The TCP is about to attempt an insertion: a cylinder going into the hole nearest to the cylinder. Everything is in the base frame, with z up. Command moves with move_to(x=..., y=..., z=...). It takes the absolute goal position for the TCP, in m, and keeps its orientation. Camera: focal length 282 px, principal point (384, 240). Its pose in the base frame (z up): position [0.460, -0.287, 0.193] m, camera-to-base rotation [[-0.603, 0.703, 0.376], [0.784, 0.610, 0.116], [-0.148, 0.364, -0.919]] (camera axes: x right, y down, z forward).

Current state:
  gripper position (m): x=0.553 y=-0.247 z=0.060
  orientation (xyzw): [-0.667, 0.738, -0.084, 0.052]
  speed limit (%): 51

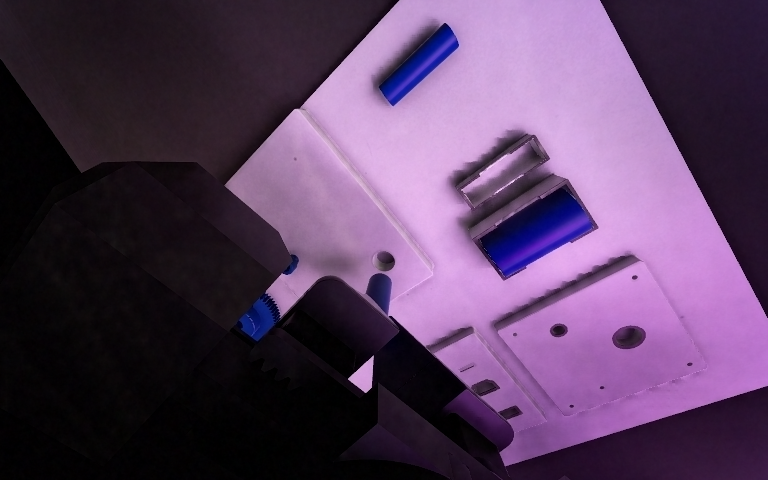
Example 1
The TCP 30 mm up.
move_to(x=0.553, y=-0.247, z=0.090)
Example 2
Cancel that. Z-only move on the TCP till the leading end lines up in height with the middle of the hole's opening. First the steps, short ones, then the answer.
Now at x=0.553 y=-0.247 z=0.060
Move by x=0.000 y=0.000 z=-0.026
x: 0.553 + 0.000 = 0.553
y: -0.247 + 0.000 = -0.247
z: 0.060 - 0.026 = 0.034
Answer: move_to(x=0.553, y=-0.247, z=0.034)
